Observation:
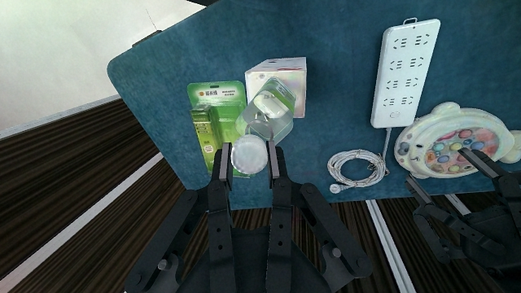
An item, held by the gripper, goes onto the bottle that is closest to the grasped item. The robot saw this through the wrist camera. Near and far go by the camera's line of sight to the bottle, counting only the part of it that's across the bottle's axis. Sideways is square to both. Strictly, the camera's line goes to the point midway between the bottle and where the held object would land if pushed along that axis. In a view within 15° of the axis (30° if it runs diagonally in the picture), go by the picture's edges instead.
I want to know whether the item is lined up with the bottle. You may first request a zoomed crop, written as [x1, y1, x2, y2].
[180, 100, 280, 200]
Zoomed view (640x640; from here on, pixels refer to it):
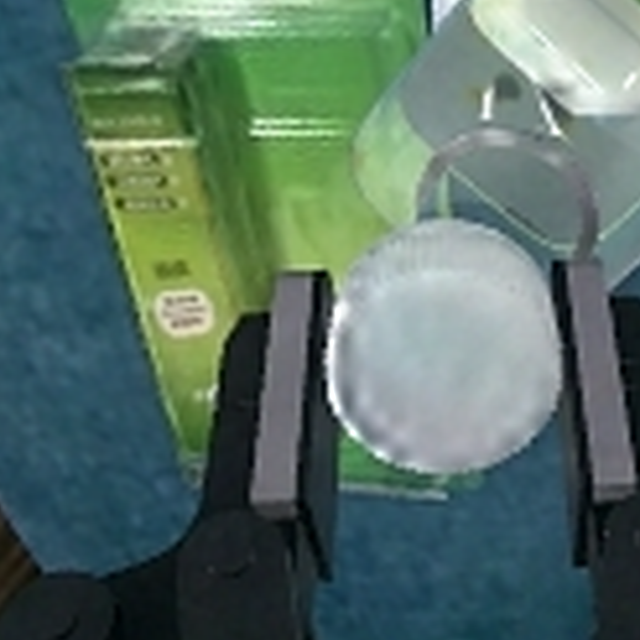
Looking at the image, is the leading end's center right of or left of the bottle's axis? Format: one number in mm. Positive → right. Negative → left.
-2.0
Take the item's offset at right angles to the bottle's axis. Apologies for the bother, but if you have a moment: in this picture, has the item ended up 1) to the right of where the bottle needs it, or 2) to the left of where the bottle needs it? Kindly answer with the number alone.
2
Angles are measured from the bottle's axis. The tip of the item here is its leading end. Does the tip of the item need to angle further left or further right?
Further right
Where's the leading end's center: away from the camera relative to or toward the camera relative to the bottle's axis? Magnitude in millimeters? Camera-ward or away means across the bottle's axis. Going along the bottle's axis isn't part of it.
1.2 mm away
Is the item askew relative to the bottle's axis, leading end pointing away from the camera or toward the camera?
Away
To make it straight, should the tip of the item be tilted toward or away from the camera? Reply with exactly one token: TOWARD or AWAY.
TOWARD
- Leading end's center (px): [445, 319]
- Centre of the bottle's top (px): [505, 217]
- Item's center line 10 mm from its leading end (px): [445, 352]
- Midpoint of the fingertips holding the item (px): [445, 337]
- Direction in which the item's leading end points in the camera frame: [-0.05, -0.44, 0.90]
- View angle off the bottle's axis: 30°
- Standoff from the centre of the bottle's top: 32.1 mm
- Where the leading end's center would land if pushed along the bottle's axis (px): [492, 218]
